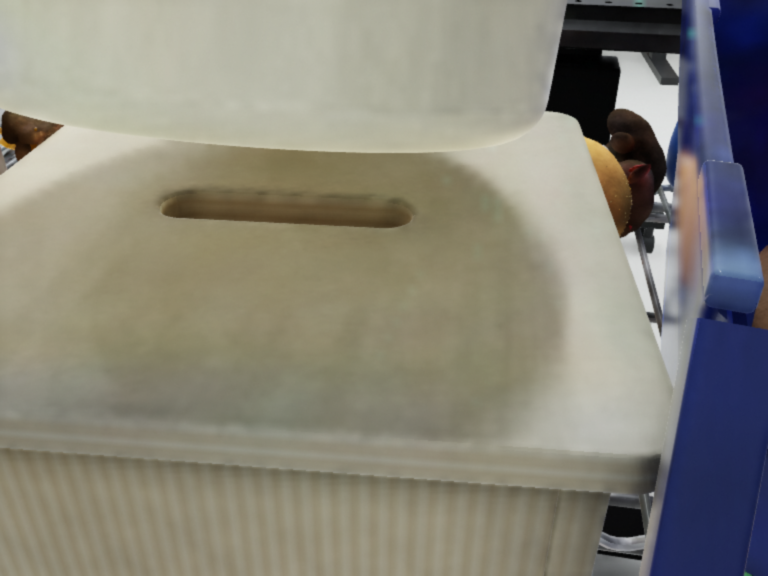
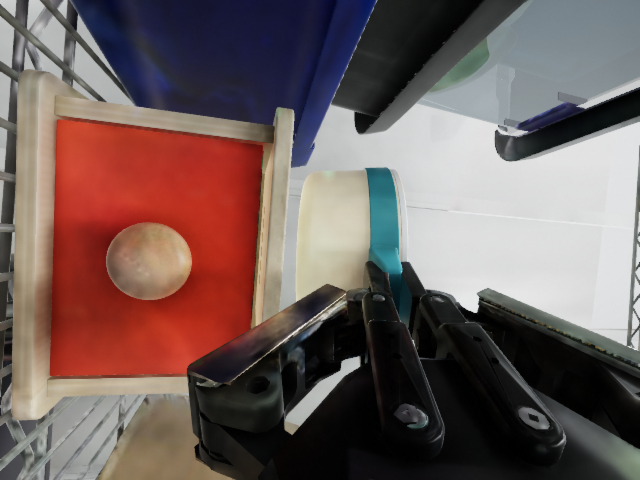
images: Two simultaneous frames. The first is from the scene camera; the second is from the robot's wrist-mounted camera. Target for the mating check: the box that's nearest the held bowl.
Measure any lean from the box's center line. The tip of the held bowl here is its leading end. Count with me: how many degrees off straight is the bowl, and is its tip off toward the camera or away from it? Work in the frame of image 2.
14 degrees, away from the camera.

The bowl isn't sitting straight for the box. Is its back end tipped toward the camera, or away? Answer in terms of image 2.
Toward

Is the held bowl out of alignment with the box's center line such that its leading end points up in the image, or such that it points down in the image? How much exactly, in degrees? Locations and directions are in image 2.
2° down

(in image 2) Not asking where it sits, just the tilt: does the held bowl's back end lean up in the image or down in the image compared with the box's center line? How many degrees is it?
2° up
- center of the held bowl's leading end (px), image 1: (265, 113)
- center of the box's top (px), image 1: (286, 206)
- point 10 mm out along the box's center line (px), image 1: (283, 166)
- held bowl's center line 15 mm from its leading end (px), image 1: (268, 42)
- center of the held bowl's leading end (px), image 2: (304, 255)
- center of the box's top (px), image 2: (273, 248)
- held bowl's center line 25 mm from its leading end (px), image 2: (338, 256)
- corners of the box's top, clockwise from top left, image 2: (296, 103), (271, 418), (262, 319), (274, 158)
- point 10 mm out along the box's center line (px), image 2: (287, 249)
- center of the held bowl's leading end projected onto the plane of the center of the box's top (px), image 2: (273, 253)
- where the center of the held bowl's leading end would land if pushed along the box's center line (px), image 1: (273, 204)

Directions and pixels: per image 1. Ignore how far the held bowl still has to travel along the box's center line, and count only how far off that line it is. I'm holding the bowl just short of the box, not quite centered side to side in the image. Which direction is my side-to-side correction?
Rightward.
